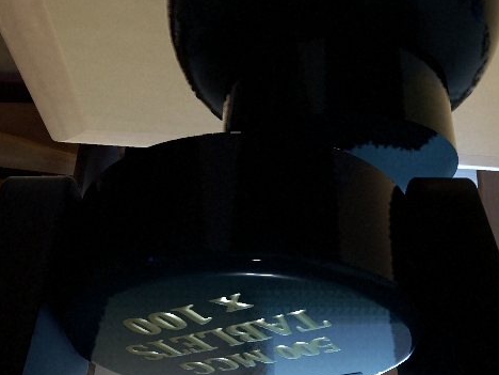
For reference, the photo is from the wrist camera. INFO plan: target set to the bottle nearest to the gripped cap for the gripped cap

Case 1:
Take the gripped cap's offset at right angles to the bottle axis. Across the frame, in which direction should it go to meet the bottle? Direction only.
right
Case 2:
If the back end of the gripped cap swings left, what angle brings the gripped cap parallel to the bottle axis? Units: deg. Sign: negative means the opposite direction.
+1.2
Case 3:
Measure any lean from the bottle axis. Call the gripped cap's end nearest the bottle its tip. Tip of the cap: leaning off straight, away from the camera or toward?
Away
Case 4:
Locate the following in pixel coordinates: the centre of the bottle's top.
[336, 173]
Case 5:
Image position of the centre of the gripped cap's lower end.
[247, 231]
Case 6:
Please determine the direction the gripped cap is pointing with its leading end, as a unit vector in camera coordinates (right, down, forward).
[0.01, -0.77, 0.64]
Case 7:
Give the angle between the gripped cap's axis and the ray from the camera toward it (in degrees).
60.5
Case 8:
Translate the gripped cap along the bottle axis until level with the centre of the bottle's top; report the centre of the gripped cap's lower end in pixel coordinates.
[249, 172]
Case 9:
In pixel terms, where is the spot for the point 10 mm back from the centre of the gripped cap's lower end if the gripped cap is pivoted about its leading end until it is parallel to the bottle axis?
[243, 315]
